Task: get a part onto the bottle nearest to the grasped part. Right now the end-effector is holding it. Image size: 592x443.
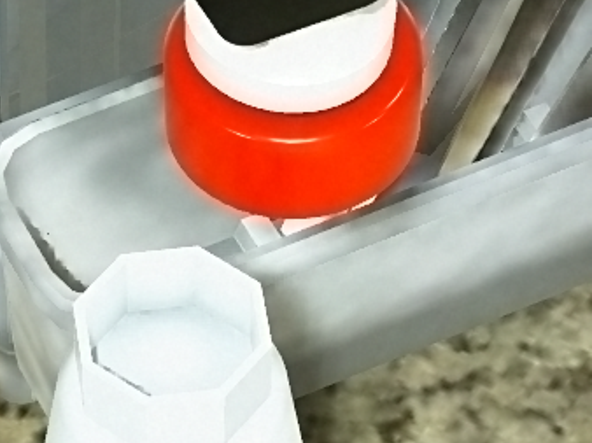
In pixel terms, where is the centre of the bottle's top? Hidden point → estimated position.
(171,324)
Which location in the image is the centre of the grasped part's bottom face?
(292,118)
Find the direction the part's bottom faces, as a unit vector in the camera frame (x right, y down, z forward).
[0.04, 0.60, 0.80]
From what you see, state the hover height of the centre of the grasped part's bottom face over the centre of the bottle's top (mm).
33 mm
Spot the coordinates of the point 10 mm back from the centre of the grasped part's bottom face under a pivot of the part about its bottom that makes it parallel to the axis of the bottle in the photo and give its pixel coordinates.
(293,68)
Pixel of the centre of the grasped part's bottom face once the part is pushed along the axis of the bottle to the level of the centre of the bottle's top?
(287,274)
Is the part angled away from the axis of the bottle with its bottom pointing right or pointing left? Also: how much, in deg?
right, 1 degree
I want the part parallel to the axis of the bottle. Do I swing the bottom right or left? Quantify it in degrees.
left, 1 degree
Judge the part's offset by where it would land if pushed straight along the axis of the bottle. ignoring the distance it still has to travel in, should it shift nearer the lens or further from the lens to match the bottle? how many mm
nearer the lens, 9 mm
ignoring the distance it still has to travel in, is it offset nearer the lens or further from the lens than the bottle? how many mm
further from the lens, 9 mm
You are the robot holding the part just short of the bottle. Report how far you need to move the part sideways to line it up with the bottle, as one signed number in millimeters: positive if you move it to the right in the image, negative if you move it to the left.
-16 mm
